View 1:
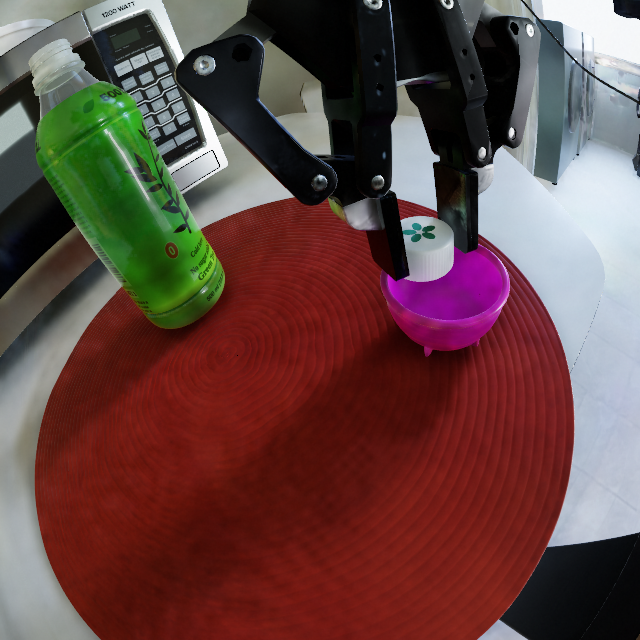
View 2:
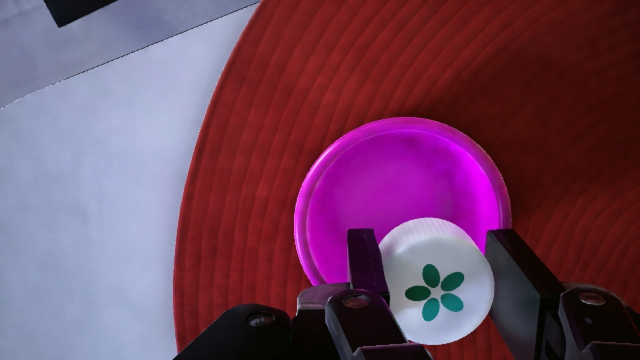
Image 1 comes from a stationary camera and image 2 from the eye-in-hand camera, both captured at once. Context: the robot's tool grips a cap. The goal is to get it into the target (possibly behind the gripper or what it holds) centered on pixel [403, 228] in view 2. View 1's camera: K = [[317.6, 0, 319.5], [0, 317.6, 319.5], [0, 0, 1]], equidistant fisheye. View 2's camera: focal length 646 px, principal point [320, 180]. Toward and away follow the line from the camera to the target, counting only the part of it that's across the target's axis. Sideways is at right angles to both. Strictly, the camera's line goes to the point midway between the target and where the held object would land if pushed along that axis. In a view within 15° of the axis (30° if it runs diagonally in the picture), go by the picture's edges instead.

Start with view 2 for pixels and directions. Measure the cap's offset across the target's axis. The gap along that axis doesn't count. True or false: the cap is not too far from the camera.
False
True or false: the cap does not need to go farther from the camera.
True
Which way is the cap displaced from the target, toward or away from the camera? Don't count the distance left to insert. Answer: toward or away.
away
